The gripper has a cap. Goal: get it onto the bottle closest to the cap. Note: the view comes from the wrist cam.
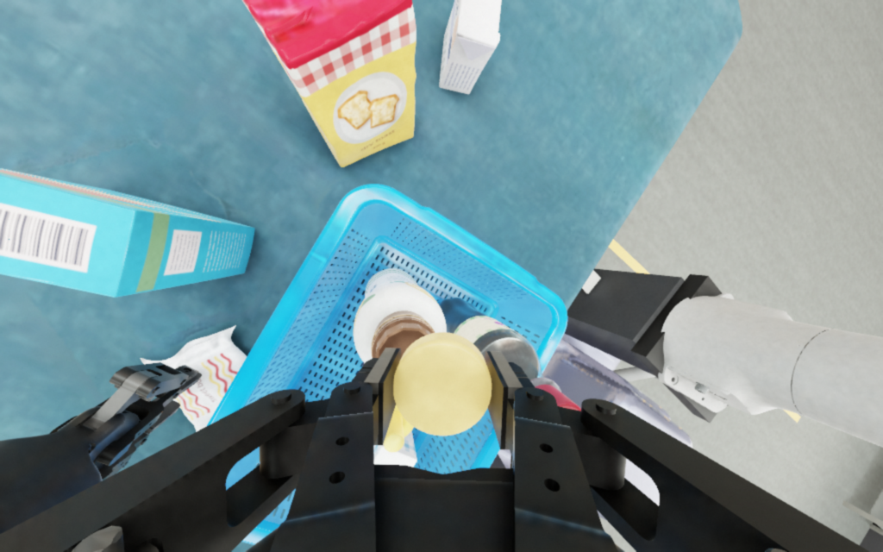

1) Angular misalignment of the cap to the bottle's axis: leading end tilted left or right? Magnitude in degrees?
12° right
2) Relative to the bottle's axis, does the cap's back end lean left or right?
left
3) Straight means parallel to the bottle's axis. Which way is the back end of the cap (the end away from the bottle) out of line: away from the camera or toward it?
Toward it
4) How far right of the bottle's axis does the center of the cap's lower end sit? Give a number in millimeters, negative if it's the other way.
13.0
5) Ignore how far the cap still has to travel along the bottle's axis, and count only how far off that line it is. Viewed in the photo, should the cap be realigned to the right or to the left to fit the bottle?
Left
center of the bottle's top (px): (407, 358)
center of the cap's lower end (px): (442, 375)
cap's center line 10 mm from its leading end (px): (442, 385)
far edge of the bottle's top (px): (418, 386)
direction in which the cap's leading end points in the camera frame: [0.02, -0.09, 1.00]
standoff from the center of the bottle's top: 26.9 mm
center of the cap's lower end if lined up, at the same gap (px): (413, 382)
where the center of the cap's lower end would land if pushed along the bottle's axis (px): (431, 352)
